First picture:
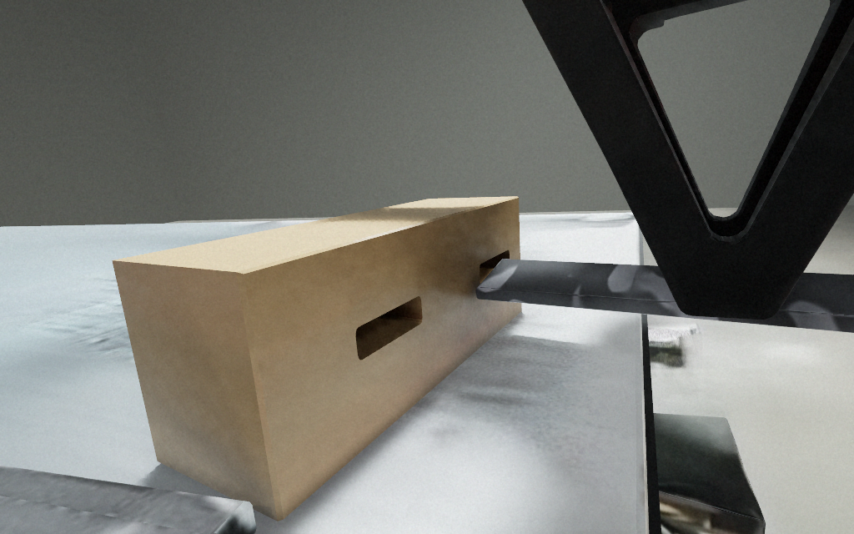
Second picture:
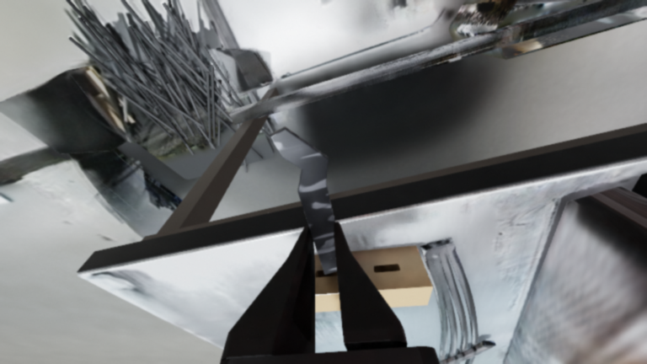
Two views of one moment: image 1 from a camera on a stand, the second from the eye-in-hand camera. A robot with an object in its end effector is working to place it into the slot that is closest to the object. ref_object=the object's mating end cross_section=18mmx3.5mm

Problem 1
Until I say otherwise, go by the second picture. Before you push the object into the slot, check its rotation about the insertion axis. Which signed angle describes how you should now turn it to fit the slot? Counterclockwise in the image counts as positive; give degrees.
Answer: -11°

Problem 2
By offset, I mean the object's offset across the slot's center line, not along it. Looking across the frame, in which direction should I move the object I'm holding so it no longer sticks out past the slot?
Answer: To the left.

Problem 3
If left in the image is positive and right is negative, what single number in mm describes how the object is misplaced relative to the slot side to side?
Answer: -6 mm

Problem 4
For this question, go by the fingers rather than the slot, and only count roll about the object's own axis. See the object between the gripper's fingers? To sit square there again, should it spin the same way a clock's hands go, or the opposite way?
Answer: It should spin the same way as a clock's hands, by 11°.

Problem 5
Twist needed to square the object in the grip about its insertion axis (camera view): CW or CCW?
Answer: CW
